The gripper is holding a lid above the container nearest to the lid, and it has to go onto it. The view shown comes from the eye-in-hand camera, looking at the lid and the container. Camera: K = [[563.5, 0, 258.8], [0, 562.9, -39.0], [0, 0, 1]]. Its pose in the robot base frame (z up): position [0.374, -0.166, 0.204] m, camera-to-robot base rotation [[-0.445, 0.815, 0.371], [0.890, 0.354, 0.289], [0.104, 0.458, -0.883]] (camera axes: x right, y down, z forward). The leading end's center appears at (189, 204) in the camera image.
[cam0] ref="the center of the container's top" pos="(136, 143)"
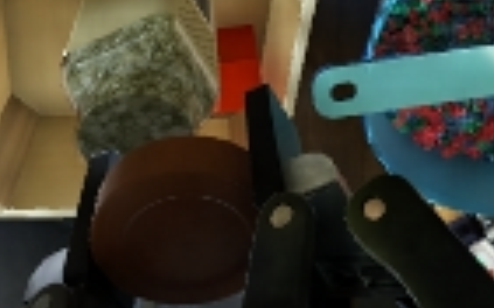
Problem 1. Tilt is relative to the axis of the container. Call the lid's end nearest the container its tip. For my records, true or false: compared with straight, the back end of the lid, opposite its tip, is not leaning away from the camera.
True

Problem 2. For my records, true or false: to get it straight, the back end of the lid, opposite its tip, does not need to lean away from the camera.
False

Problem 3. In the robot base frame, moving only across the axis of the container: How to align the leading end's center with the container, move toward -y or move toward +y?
-y

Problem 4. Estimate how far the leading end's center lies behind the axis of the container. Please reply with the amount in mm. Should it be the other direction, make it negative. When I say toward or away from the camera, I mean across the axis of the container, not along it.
-7.7

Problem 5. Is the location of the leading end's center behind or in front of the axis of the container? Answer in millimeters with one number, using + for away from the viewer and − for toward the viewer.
-7.7

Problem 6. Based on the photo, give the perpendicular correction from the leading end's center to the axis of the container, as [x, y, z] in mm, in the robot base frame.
[12.3, -11.8, 0.0]

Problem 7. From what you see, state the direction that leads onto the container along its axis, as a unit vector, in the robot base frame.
[0.00, 0.00, -1.00]

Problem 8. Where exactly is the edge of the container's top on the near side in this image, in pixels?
(138, 94)

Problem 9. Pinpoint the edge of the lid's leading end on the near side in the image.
(196, 133)

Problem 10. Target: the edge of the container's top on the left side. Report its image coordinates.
(70, 142)

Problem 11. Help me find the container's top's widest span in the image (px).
125 px

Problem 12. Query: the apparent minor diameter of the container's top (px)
92 px

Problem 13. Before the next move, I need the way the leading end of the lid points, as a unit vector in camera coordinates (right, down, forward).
[-0.07, -0.41, 0.91]

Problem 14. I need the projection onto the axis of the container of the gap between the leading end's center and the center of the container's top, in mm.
27.9 mm

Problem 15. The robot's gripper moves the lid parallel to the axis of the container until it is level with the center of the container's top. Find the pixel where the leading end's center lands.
(189, 124)
